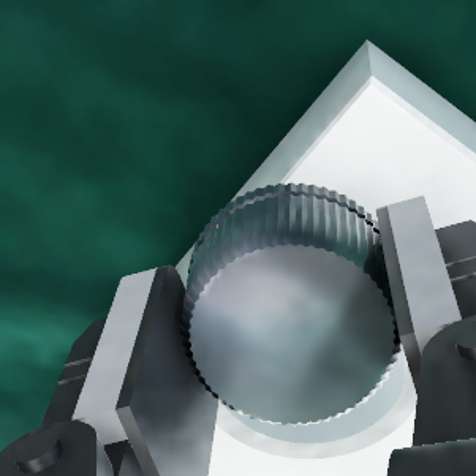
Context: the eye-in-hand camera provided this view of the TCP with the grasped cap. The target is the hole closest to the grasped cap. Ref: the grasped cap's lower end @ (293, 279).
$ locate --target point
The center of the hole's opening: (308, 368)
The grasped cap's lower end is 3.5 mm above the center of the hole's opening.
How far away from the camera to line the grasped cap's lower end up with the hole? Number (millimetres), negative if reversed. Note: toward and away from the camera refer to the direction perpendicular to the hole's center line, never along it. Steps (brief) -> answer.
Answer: Leading end at (293, 279), hole at (308, 368)
Gap along the axis ≈ 3.5 mm
Pushed straight in, it lands at (293, 266)
Its miss has a component of 101.6 px nearer to the camera
Scale that way ≈ 5.43 px/mm
Offset = 101.6 / 5.43 = 18.7 mm
Final answer: 18.7
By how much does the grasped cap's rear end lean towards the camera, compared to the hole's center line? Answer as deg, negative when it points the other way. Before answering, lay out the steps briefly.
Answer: If it were straight, the grasped cap would be seen about 33° from end-on
It's seen about 26° from end-on
Its rear end leans 33 - 26 = 7° nearer to the camera, so its leading end points further from the camera
Final answer: 7
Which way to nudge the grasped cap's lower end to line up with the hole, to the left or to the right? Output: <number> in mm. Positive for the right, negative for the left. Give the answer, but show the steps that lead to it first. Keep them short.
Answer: Leading end at (293, 279), hole at (308, 368)
Gap along the axis ≈ 3.5 mm
Pushed straight in, it lands at (293, 266)
Its miss has a component of 16.1 px to the left
Scale that way ≈ 6.63 px/mm
Offset = 16.1 / 6.63 = 2.4 mm
Final answer: 2.4
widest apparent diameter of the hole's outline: 198 px
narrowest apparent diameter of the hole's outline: 157 px
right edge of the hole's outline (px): (407, 369)
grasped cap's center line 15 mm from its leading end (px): (292, 330)
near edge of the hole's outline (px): (310, 286)
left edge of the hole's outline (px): (209, 367)
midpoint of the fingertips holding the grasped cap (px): (293, 318)
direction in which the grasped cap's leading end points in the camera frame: [0.00, -0.44, 0.90]
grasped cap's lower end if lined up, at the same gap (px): (308, 382)
